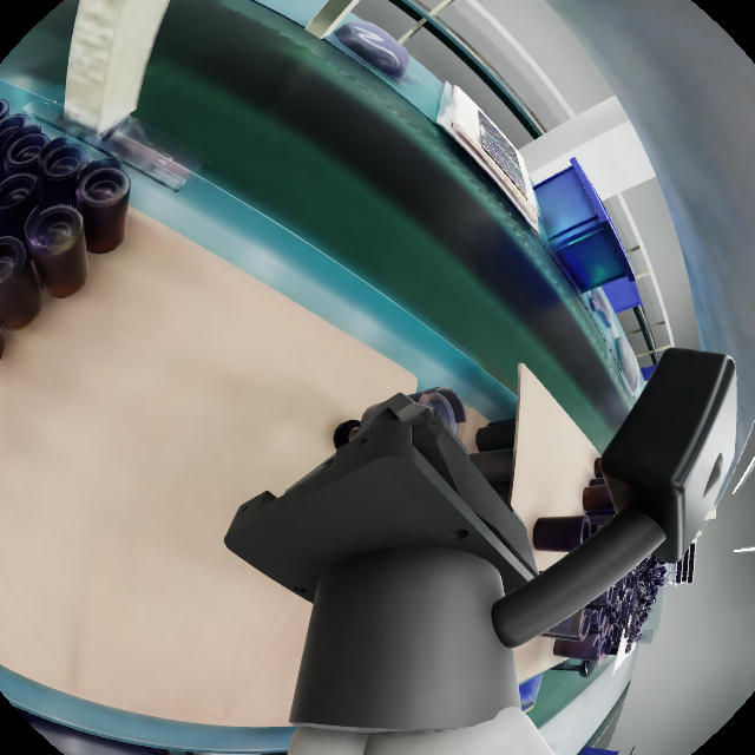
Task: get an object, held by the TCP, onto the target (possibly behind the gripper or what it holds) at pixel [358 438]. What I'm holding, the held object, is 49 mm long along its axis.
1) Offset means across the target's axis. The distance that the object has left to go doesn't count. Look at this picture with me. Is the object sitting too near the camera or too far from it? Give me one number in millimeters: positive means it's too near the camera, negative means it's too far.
+3 mm

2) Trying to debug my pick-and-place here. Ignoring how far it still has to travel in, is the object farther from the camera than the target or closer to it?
Closer

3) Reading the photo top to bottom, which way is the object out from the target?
Toward the top
